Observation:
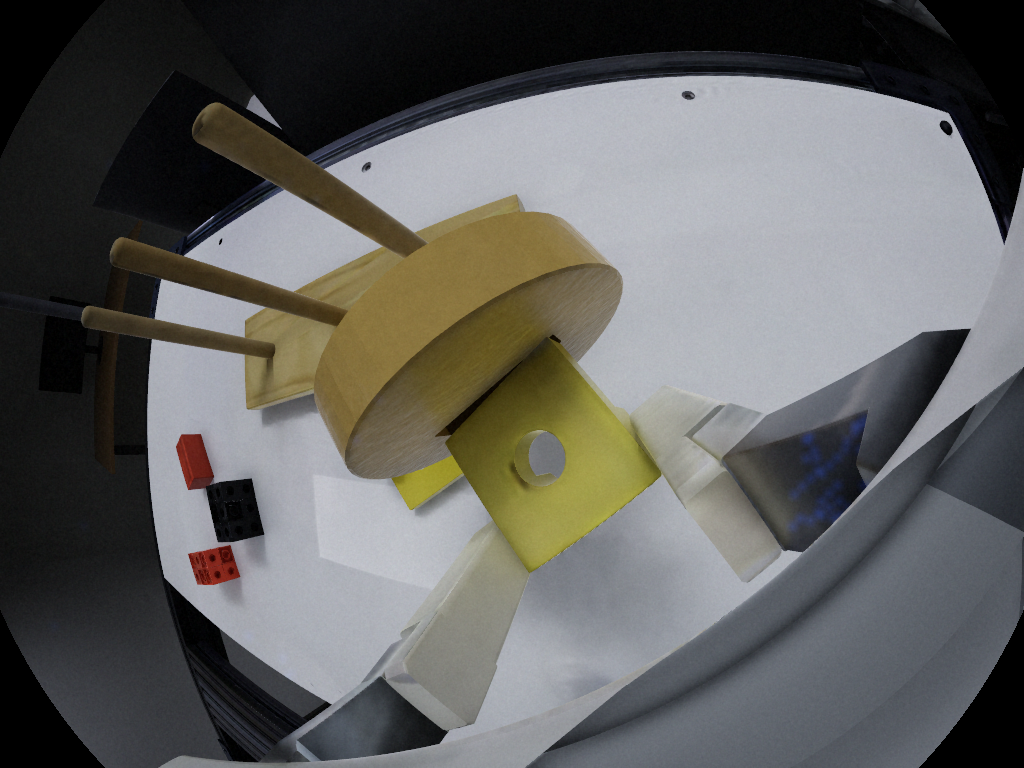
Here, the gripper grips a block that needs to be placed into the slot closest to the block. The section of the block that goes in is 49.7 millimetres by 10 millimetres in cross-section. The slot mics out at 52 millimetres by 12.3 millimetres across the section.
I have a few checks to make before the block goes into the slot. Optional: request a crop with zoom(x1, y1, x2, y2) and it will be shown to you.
zoom(300, 270, 630, 600)
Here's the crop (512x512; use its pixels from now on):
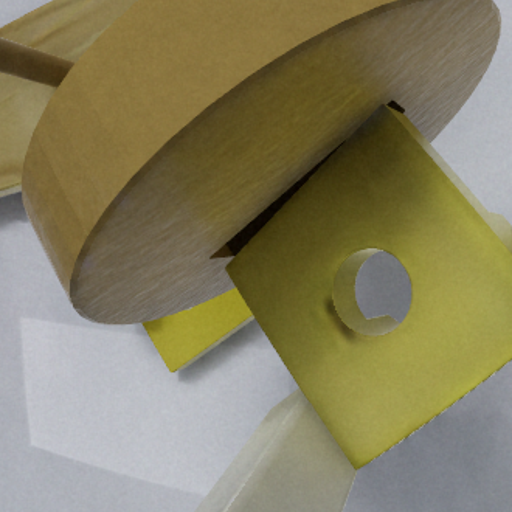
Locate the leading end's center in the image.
(310, 193)
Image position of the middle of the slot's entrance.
(306, 185)
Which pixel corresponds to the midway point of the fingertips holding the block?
(438, 331)
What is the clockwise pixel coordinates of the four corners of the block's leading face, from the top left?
(382, 101), (403, 112), (251, 268), (222, 268)
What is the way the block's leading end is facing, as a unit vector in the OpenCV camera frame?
[-0.55, -0.72, 0.42]
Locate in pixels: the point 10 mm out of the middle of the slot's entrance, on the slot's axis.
(333, 222)
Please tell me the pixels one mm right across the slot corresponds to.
4.7
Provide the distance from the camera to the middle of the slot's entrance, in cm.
12.7 cm
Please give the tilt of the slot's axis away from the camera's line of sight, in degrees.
74°
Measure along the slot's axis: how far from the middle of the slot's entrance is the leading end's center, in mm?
2.8 mm
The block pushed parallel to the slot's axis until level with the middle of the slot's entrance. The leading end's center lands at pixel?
(302, 183)
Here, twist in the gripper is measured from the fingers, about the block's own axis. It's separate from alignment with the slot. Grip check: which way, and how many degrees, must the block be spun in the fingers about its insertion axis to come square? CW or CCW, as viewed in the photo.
CW 8°
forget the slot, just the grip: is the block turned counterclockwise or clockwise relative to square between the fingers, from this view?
counterclockwise
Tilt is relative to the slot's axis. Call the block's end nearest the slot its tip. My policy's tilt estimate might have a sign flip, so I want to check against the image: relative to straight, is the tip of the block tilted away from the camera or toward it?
The tip is tilted away from the camera.
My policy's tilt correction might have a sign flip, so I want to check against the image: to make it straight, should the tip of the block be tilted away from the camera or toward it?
The tip should be tilted toward the camera.
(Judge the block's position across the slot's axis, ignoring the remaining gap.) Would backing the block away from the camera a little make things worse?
No
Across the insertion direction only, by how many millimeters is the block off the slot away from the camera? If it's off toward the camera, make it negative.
-2.9 mm
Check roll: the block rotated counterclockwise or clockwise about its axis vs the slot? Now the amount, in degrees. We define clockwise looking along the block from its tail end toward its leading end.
Counterclockwise, 7°
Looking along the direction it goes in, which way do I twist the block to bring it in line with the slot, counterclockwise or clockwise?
Twist it 7° clockwise.
